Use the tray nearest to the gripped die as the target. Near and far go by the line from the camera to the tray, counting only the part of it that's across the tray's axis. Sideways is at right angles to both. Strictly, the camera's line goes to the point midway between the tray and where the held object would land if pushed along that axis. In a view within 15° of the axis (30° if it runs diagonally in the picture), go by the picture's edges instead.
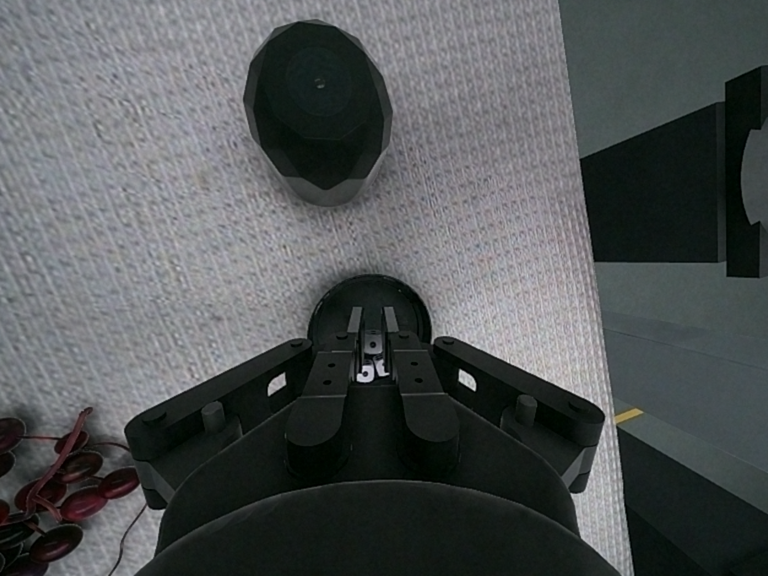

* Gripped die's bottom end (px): (373, 338)
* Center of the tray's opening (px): (372, 336)
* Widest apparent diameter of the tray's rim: 124 px
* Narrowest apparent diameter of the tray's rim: 117 px
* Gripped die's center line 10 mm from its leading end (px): (372, 343)
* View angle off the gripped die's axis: 19 degrees
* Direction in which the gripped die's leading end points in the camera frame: [-0.03, -0.15, 0.99]
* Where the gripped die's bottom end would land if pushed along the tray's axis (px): (372, 337)
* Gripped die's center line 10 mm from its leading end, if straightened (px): (375, 343)
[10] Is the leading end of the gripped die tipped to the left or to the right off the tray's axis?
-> Right
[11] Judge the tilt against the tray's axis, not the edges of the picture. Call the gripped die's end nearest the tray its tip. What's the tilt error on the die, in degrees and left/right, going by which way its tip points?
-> 9° right
